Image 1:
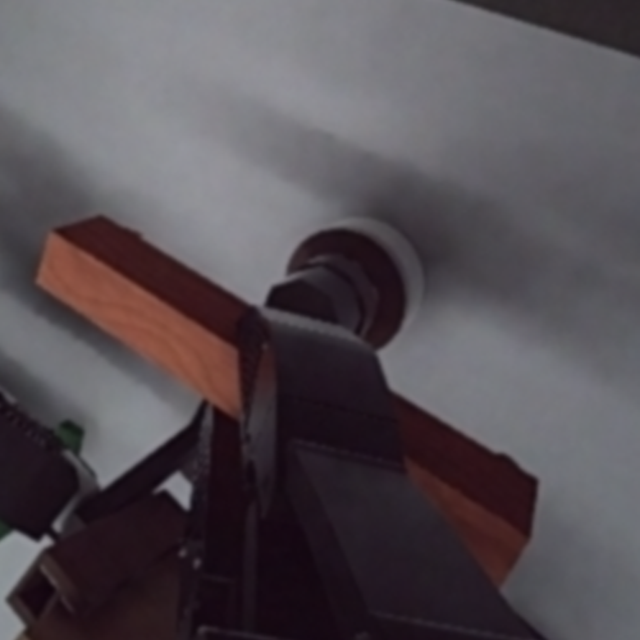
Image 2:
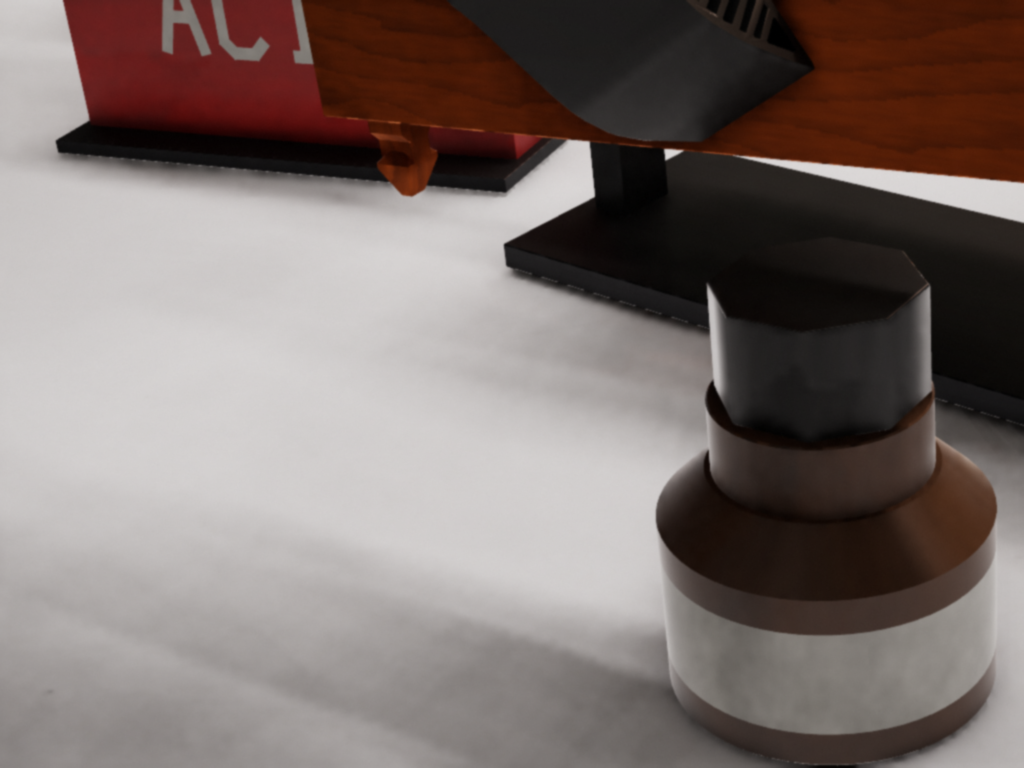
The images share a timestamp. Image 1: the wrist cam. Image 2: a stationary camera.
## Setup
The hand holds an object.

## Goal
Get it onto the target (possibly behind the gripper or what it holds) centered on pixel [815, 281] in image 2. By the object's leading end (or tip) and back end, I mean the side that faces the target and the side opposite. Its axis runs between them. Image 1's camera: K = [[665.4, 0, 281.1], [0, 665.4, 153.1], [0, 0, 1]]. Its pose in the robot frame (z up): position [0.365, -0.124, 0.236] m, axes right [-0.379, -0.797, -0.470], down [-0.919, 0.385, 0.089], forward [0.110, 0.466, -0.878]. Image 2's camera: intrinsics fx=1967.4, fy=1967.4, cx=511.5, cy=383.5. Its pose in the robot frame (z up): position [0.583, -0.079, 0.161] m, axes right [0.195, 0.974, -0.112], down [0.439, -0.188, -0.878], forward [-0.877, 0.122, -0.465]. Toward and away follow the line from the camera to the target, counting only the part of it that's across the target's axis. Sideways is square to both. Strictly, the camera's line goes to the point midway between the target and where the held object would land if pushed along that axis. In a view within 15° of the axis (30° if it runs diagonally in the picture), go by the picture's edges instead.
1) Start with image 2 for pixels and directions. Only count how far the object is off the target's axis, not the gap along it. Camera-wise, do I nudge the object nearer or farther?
nearer

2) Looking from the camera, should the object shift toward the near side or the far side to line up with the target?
Near side

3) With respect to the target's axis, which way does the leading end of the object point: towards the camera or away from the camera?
towards

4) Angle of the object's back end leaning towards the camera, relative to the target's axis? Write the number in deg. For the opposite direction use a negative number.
-2

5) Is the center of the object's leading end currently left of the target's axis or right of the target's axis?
left

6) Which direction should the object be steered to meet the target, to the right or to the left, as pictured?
It should be steered to the right.

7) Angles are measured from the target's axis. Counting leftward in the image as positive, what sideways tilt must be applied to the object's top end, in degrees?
-2°

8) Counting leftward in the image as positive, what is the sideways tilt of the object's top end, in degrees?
2°
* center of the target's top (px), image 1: (299,323)
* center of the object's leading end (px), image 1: (302,335)
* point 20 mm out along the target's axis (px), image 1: (271,343)
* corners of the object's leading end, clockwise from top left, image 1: (138,229), (513,455), (506,467), (134,240)
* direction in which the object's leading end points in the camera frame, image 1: [0.43, -0.13, 0.89]
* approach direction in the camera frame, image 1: [0.47, -0.09, 0.88]
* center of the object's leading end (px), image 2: (786,239)
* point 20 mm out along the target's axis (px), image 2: (810,153)
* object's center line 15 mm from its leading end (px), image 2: (776,141)
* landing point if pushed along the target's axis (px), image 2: (788,277)
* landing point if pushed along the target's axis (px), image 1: (310,330)
